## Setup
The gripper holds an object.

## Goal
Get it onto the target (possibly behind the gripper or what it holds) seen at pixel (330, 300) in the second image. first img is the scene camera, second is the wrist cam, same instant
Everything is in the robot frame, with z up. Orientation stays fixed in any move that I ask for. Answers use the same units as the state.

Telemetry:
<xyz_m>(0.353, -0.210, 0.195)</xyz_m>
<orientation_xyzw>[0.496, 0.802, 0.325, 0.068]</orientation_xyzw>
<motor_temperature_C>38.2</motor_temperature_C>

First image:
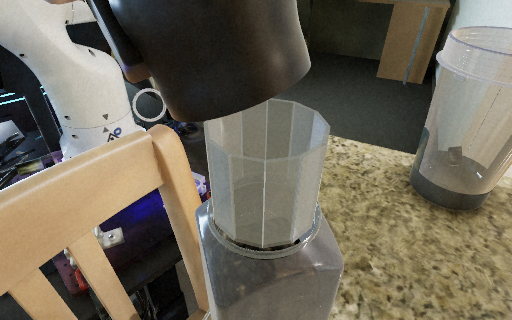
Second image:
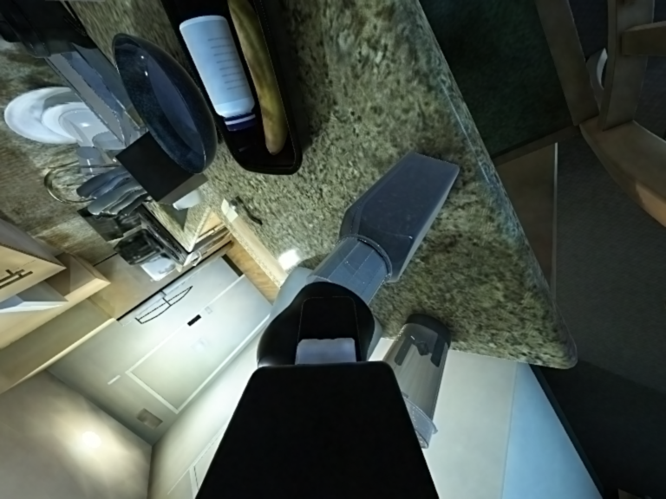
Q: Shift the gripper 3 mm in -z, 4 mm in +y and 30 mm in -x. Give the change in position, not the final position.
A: (-0.030, 0.004, -0.003)
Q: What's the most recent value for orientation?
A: [0.496, 0.802, 0.325, 0.068]
